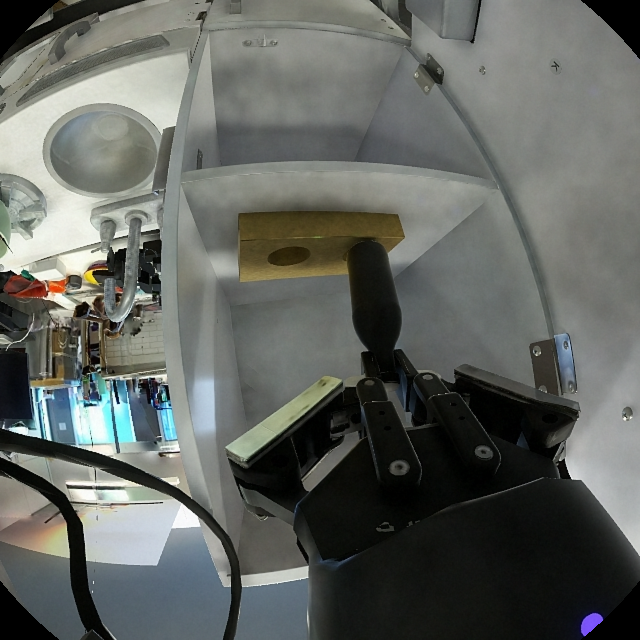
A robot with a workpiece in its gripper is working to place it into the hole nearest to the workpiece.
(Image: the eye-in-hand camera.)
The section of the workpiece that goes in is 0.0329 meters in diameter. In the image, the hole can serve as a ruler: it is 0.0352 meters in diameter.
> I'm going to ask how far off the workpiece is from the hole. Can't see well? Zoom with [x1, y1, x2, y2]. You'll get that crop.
[250, 140, 490, 380]
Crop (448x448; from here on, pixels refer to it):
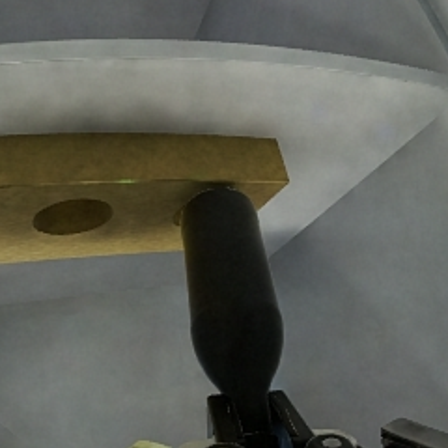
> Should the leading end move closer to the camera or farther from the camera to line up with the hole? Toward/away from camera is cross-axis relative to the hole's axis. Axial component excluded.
Farther
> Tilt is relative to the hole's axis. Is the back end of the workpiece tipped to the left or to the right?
left
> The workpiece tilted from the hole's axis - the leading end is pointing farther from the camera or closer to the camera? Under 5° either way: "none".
Farther
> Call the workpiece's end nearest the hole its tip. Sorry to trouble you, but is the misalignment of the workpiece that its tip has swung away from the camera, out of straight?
Yes
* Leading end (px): [217, 215]
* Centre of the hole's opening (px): [209, 212]
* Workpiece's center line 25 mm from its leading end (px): [225, 259]
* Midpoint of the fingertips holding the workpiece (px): [244, 418]
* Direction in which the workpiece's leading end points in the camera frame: [-0.01, -0.81, 0.59]
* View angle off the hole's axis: 68°
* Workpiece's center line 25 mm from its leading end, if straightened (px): [231, 272]
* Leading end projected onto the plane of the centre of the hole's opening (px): [212, 194]
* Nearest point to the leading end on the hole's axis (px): [213, 233]
